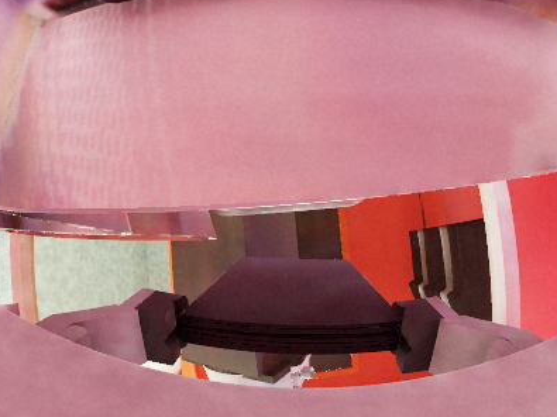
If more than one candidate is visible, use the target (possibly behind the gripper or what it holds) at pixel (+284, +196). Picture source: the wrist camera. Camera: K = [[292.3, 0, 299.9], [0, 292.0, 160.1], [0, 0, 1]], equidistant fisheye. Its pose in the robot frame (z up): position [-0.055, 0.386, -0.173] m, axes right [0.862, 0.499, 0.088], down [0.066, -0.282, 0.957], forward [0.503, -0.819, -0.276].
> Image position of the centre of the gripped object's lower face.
[293, 280]

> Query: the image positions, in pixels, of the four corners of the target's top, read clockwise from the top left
[92, 162], [463, 132], [356, 205], [220, 216]

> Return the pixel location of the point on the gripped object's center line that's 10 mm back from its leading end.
[292, 301]

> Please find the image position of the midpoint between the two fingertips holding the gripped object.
[288, 321]

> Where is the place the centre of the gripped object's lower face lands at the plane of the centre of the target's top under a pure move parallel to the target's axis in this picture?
[285, 193]

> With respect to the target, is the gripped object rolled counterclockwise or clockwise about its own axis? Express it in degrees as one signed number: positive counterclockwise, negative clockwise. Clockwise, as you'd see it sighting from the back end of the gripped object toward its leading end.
1

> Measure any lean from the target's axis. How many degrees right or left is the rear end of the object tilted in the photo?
6° left.

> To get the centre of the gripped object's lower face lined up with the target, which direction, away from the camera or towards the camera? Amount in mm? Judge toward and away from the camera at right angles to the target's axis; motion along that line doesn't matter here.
Can't tell exactly from this view: somewhere between 6.0 mm towards and 11.0 mm away. A closer look or another angle would help.

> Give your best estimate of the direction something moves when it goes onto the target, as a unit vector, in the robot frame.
[0.00, 0.00, -1.00]

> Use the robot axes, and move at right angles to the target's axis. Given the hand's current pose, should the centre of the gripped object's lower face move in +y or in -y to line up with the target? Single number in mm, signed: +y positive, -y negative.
-5.9

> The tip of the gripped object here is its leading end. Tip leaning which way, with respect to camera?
Toward the camera.
